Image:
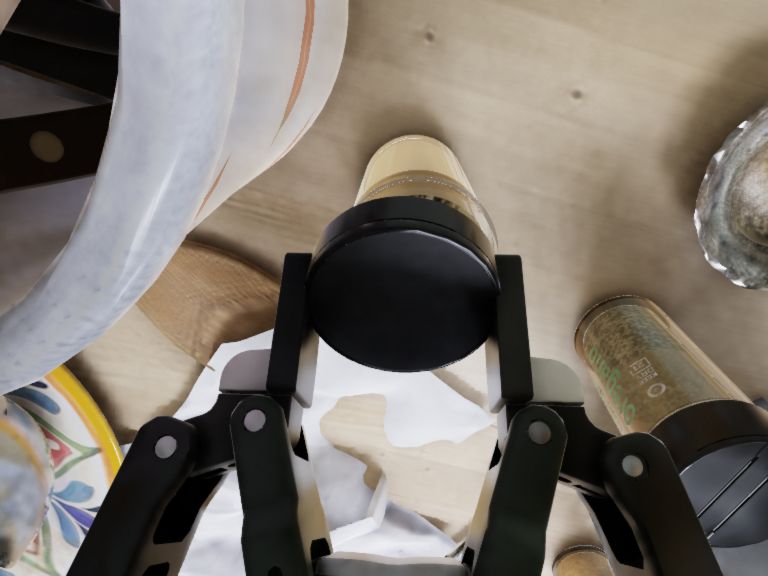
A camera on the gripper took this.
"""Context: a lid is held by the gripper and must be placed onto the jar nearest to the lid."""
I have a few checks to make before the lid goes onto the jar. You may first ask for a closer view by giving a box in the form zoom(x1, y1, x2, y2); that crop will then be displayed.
zoom(230, 110, 560, 440)
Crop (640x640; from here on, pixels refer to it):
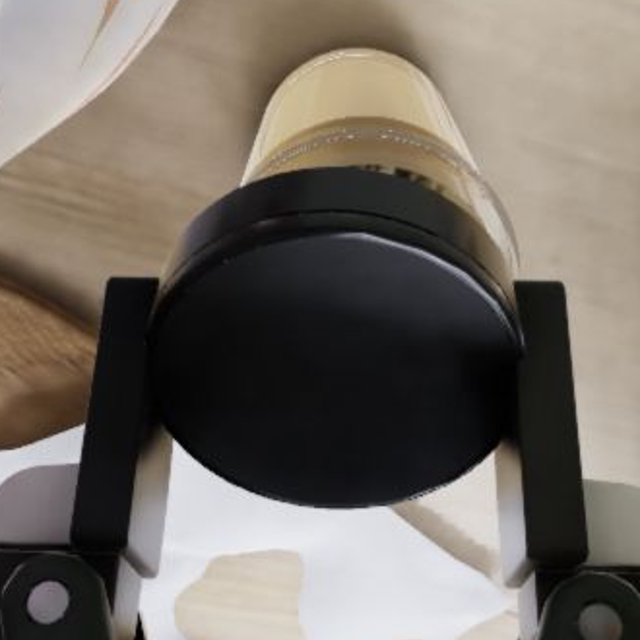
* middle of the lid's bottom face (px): [335, 324]
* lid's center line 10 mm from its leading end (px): [333, 371]
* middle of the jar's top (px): [365, 302]
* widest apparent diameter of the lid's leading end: 362 px
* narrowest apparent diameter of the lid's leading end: 282 px
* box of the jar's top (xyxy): [212, 150, 521, 435]
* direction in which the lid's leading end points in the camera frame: [0.07, -0.65, 0.76]
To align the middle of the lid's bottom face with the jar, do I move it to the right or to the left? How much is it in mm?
right, 4.3 mm
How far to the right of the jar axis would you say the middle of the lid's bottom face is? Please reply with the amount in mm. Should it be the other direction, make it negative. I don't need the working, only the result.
-4.3
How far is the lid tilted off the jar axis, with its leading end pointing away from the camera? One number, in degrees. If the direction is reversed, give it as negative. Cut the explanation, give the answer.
-15
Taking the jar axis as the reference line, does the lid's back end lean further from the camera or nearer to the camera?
further
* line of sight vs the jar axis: 23°
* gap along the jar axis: 8.6 mm
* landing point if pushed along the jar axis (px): [336, 300]
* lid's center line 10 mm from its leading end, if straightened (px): [335, 354]
